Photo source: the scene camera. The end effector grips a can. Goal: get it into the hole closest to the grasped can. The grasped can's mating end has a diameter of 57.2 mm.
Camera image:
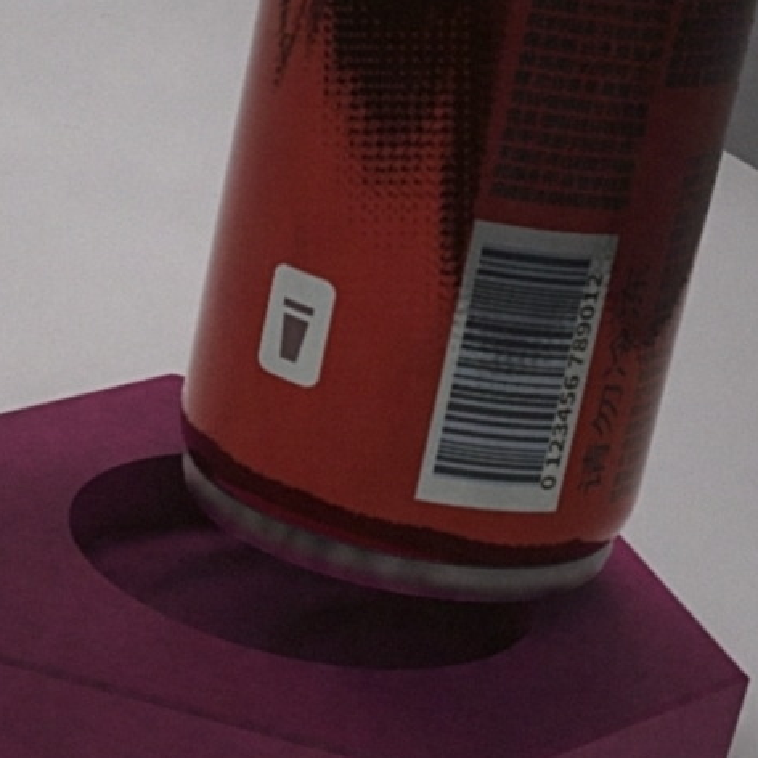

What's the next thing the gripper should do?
Tilt the can's upper end 4.4° towards the camera, pivoting on its bottom. Shift the can 9.6 mm left and 7.2 mm towards the camera. Then guide it straight in.
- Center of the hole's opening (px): [304, 555]
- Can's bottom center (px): [393, 520]
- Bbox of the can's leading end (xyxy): [183, 443, 603, 605]
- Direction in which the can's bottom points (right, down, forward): [-0.18, 0.92, 0.35]
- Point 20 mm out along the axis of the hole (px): [338, 406]
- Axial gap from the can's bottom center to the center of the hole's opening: 4.1 mm
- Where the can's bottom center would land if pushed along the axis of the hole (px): [386, 550]
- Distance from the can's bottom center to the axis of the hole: 12.0 mm
